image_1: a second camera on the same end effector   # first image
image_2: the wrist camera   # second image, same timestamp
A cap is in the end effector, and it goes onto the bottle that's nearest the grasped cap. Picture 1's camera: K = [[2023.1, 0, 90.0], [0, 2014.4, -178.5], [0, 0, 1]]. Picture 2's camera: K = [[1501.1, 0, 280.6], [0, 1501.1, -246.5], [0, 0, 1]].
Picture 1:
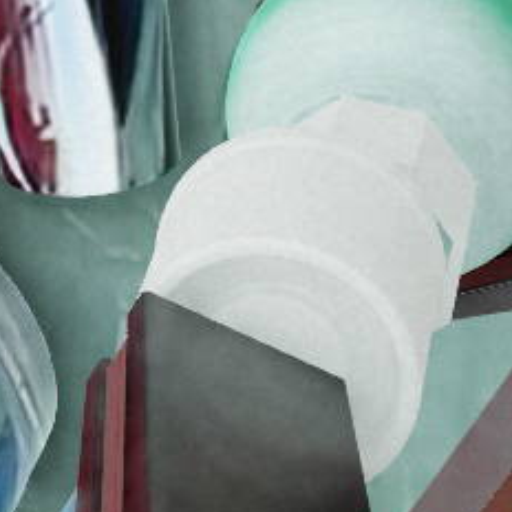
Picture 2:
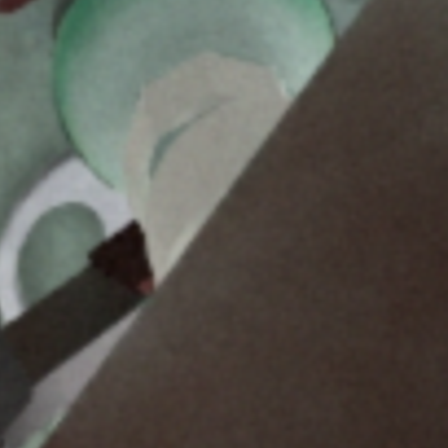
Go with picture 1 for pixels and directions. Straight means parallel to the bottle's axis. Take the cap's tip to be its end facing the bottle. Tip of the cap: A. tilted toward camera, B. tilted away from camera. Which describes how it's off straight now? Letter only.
A
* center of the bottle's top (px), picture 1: x=349, y=255
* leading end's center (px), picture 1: x=301, y=253
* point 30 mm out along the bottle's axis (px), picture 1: x=310, y=380
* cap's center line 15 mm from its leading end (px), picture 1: x=283, y=320
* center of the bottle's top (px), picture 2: x=227, y=189
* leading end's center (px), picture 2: x=265, y=212
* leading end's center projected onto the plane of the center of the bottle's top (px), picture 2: x=262, y=200
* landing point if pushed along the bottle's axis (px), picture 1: x=306, y=240
